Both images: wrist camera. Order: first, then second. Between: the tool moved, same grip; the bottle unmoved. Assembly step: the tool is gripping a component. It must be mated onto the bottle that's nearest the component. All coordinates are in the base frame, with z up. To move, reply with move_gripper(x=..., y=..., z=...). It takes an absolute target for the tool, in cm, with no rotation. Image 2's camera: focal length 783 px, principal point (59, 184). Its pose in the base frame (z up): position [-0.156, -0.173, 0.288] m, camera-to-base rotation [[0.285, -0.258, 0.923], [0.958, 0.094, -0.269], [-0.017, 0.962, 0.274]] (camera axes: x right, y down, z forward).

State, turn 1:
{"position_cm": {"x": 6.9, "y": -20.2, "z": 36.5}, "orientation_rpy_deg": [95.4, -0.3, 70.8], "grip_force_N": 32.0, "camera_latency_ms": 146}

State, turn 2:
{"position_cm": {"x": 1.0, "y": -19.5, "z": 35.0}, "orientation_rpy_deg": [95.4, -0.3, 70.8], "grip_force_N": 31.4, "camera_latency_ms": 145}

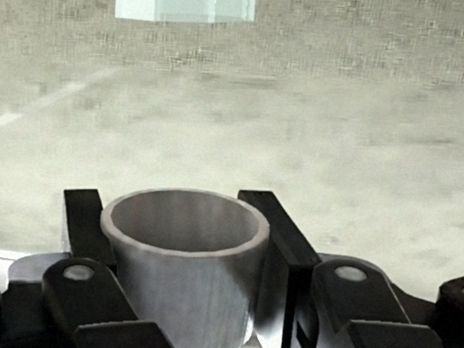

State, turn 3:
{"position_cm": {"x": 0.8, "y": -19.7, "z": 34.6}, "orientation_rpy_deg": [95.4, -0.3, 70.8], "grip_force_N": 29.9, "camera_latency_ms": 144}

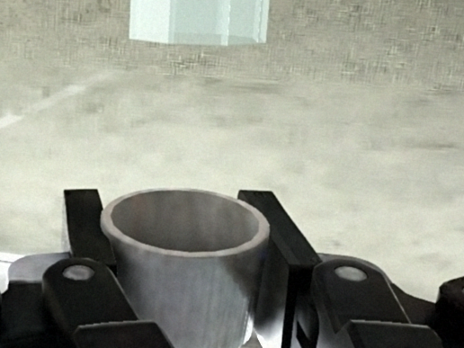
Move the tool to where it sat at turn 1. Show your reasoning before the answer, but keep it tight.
Now at {"x": 0.8, "y": -19.7, "z": 34.6}
Move by {"x": 6.1, "y": -0.5, "z": 1.9}
x: 0.8 + 6.1 = 6.9
y: -19.7 - 0.5 = -20.2
z: 34.6 + 1.9 = 36.5
Answer: move_gripper(x=6.9, y=-20.2, z=36.5)
